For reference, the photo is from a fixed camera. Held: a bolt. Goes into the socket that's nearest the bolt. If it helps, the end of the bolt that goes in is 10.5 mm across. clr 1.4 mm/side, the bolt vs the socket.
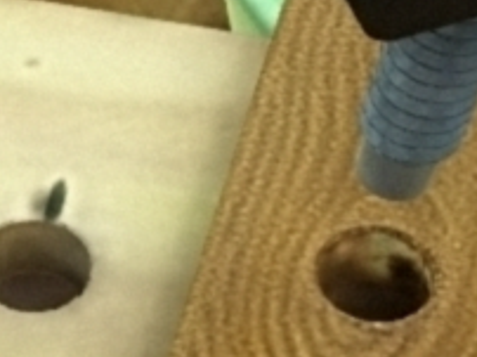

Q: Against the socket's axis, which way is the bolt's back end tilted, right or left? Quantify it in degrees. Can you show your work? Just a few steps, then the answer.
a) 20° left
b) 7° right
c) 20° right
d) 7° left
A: Bottom at [392, 173]
20 mm back along its center line: [439, 50]
If it were straight, that would be at [414, 45]
The difference has a component of 26.1 px right
At about 9.9 px/mm, that's 26.1 / 9.9 = 2.6 mm
Its back end leans asin(2.6 / 20) = 7° that way, so its bottom points left
=> b
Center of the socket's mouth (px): [376, 273]
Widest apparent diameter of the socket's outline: 118 px
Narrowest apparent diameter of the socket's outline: 90 px
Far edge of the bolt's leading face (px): [397, 144]
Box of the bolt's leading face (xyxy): [354, 143, 430, 204]
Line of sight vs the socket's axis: 39°
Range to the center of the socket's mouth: 30.0 cm
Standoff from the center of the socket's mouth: 17.4 mm
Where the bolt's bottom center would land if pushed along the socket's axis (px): [374, 273]
